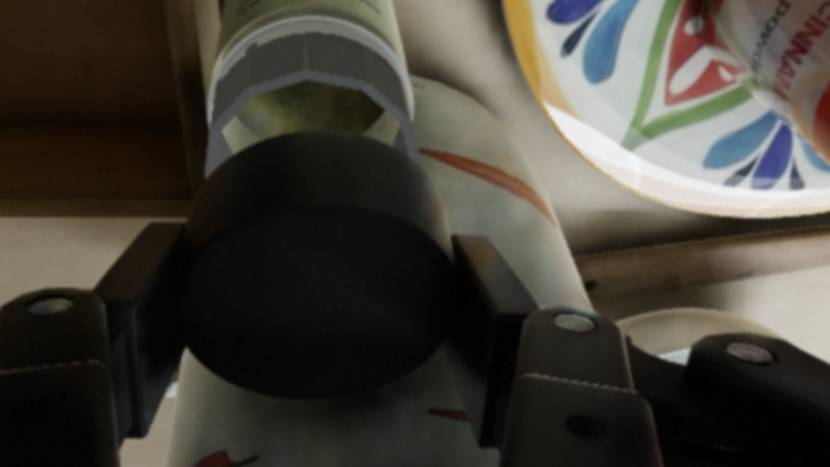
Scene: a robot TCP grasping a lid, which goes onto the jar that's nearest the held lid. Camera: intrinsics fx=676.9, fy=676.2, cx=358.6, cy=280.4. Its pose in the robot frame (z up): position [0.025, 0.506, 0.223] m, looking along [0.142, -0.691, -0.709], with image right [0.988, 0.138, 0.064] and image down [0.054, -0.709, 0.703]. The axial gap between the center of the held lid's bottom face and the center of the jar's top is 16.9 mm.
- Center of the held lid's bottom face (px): (317, 241)
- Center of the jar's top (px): (314, 171)
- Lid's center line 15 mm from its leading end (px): (318, 298)
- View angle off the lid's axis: 41 deg
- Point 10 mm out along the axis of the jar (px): (315, 201)
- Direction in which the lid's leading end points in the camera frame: [-0.06, -0.70, 0.71]
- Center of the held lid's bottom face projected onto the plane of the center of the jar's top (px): (315, 188)
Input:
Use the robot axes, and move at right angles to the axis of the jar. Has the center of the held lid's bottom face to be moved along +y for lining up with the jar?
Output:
Yes
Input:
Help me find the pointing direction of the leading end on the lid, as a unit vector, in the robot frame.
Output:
[0.01, 0.00, -1.00]
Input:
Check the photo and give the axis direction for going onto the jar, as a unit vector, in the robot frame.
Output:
[0.00, 0.00, -1.00]
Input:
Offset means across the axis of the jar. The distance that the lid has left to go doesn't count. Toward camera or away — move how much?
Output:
4.3 mm toward the camera.
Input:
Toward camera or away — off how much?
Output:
4.3 mm away from the camera.
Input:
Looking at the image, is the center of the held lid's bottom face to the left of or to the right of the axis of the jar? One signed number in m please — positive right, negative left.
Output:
0.0002
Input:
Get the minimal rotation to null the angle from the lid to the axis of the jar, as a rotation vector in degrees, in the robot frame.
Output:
[0, 0, 0]
